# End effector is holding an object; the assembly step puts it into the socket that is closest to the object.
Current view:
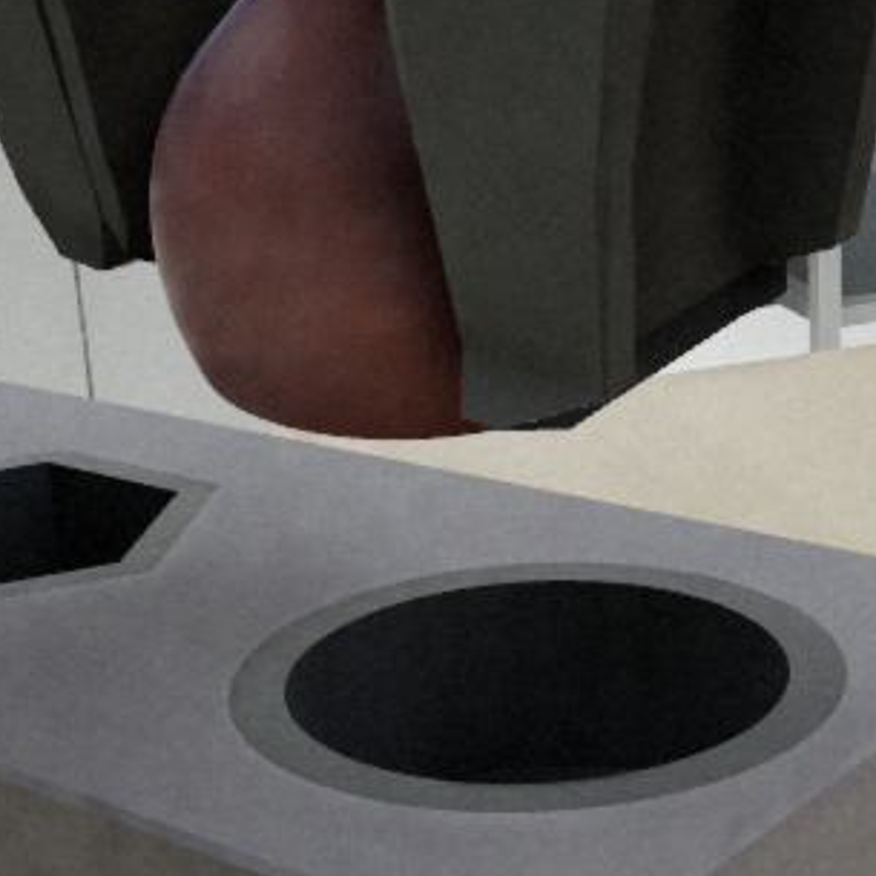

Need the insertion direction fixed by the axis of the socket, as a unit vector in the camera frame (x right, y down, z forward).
[0.06, 0.94, 0.35]
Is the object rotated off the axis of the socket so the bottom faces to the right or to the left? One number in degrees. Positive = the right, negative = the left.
-1
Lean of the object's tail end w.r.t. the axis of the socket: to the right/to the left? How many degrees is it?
right, 1 degree
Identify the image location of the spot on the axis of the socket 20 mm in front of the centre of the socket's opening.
[520, 392]
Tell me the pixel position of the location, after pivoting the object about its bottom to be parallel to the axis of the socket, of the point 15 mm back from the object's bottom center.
[398, 114]
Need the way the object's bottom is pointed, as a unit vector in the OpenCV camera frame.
[0.04, 0.87, 0.49]
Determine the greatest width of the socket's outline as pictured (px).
506 px
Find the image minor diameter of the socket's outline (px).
202 px
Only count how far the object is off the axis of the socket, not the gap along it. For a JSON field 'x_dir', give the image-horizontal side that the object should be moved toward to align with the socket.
right
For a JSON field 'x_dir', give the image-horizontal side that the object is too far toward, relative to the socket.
left
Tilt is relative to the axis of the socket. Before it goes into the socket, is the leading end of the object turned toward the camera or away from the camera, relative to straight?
away
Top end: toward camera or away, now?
toward
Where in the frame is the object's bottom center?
[414, 345]
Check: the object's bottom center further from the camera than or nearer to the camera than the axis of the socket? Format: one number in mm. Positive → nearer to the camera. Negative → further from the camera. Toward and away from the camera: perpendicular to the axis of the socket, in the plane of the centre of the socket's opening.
0.1
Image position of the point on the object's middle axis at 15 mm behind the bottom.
[404, 123]
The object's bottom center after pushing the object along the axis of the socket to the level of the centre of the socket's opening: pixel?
[437, 678]
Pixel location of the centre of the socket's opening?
[535, 671]
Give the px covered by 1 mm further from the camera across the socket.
5.8
